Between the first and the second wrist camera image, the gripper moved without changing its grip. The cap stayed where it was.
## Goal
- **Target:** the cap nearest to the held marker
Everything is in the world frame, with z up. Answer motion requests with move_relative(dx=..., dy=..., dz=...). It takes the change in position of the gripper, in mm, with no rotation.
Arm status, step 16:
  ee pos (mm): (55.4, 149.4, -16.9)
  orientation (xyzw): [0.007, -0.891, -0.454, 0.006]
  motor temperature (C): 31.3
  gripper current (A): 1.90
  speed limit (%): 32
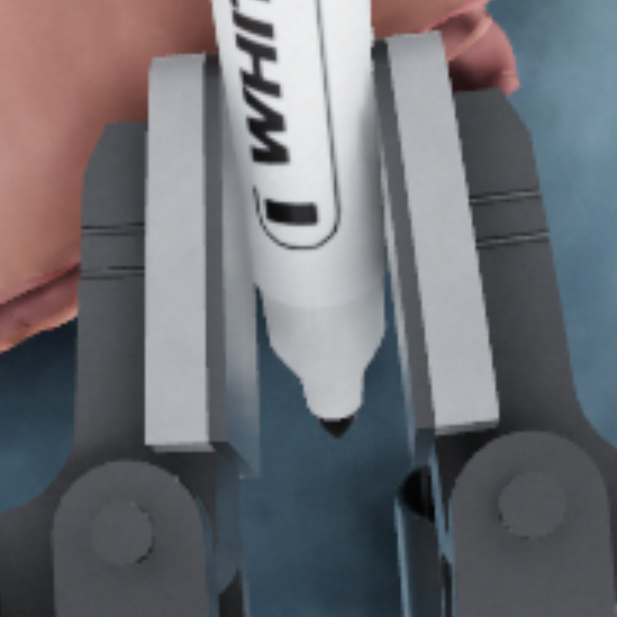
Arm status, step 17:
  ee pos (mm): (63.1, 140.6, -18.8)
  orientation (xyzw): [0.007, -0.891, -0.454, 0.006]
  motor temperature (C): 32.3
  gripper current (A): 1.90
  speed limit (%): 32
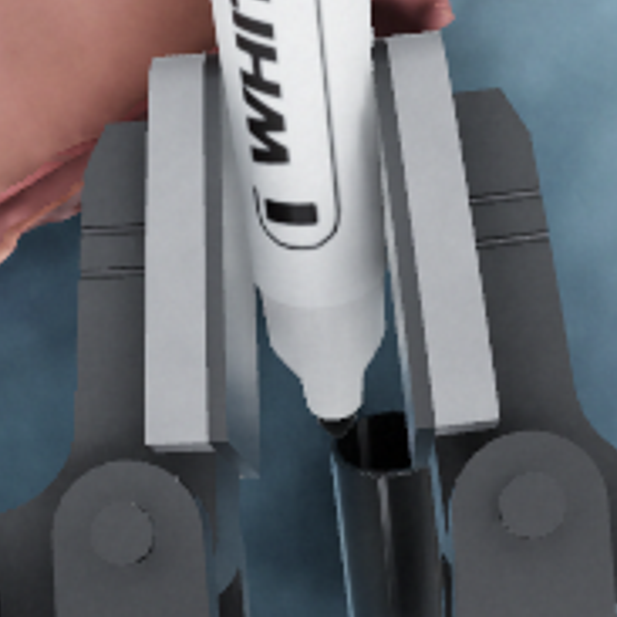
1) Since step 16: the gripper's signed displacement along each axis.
(7.7, -8.8, -1.9)
